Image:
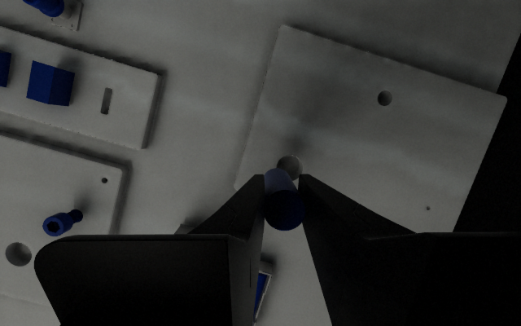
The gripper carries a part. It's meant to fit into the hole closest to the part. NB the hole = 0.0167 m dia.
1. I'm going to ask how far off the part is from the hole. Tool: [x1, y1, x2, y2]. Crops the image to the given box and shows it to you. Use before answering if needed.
[230, 140, 330, 240]
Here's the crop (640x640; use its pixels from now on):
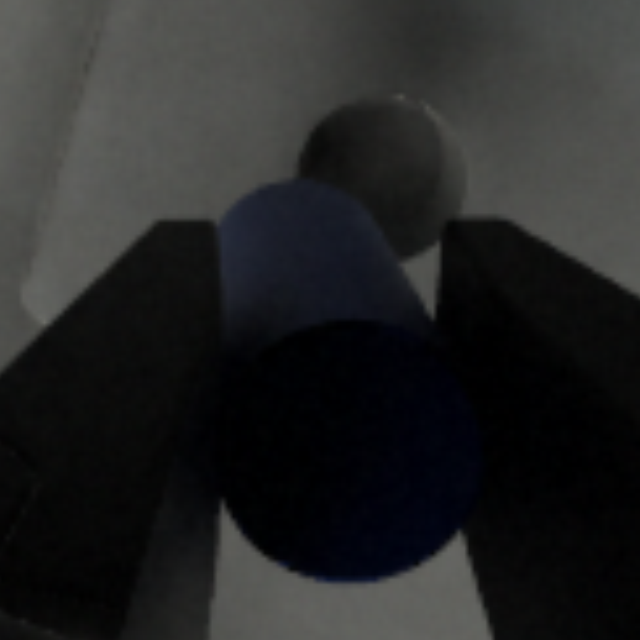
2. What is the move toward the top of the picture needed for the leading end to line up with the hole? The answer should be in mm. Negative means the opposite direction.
4.7
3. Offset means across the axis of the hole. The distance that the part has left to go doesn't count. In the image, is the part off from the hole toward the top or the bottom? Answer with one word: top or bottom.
bottom
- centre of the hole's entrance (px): (382, 180)
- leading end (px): (296, 268)
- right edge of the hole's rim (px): (467, 180)
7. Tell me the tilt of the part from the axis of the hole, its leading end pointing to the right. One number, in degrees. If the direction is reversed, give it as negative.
1
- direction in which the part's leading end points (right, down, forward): [0.00, -0.15, 0.99]
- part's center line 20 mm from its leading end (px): (313, 327)
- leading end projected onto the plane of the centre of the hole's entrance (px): (281, 227)
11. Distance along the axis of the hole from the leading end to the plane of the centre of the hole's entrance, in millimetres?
Unclear from nearly end-on: roughly 7 to 24 mm. A side view would help.
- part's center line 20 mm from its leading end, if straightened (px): (317, 325)
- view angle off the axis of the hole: 12 degrees
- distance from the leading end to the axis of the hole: 11.1 mm
